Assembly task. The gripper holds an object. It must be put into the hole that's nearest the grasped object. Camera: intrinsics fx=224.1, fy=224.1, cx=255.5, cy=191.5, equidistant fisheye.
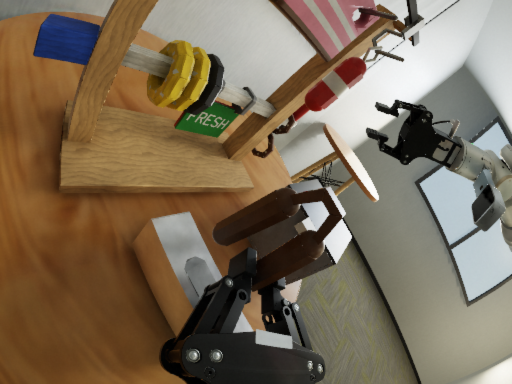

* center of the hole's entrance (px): [210, 294]
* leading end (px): [228, 260]
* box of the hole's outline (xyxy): [185, 256, 234, 331]
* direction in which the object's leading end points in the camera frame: [-0.70, 0.51, 0.50]
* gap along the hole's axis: 7 mm
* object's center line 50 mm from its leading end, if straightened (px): [285, 228]
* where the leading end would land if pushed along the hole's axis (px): [223, 264]
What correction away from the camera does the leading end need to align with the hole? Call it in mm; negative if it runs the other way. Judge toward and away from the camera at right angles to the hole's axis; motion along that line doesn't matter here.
-21
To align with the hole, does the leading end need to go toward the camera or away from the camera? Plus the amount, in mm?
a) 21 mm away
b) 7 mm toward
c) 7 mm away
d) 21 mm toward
d
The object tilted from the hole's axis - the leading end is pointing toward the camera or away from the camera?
toward
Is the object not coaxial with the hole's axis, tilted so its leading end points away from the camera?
no
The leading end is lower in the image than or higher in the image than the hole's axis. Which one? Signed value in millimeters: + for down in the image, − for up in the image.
-14
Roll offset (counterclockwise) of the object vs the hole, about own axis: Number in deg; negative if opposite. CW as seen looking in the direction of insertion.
1.8
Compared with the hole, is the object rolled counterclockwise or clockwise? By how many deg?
counterclockwise, 1.8°
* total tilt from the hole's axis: 2.1°
